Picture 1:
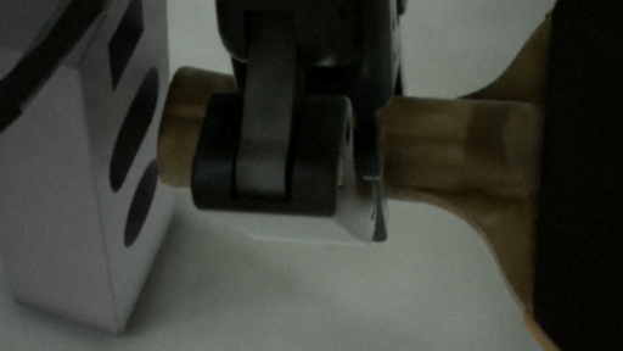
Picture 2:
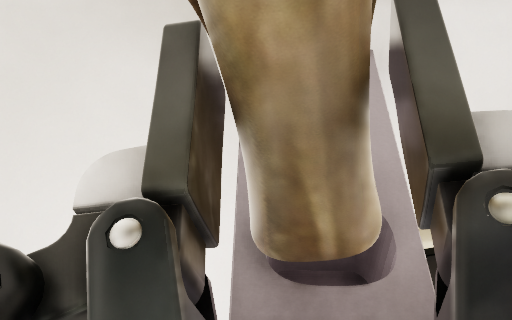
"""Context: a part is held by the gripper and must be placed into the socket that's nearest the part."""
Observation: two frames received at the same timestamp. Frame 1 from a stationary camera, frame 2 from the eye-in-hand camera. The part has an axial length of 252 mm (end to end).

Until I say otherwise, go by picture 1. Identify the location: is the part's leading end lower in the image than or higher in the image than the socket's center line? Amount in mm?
higher, 3.8 mm
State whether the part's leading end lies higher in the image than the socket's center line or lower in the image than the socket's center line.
higher
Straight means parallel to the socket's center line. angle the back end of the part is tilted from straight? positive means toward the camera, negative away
+4°
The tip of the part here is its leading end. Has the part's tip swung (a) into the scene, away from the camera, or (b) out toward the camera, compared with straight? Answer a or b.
a
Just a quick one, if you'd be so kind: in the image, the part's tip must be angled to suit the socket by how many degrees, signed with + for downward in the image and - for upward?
-12°
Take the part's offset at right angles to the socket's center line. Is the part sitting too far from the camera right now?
Yes
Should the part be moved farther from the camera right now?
No
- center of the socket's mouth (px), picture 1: (135, 129)
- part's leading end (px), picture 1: (171, 126)
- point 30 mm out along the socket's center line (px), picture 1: (238, 162)
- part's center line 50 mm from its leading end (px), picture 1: (351, 143)
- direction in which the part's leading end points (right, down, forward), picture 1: [-0.98, -0.10, 0.15]
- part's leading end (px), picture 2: (315, 218)
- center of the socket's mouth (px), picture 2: (329, 240)
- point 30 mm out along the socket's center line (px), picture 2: (340, 160)
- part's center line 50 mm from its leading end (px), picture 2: (296, 82)
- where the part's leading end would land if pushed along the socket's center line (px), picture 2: (312, 239)
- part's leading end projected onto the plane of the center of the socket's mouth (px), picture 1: (141, 117)
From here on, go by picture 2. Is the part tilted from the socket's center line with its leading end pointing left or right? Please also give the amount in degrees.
right, 7°
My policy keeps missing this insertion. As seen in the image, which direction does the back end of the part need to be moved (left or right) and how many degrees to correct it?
Right, 7 degrees
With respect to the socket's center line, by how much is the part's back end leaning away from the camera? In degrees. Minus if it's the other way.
-11
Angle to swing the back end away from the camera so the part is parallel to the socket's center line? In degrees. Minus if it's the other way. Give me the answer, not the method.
11
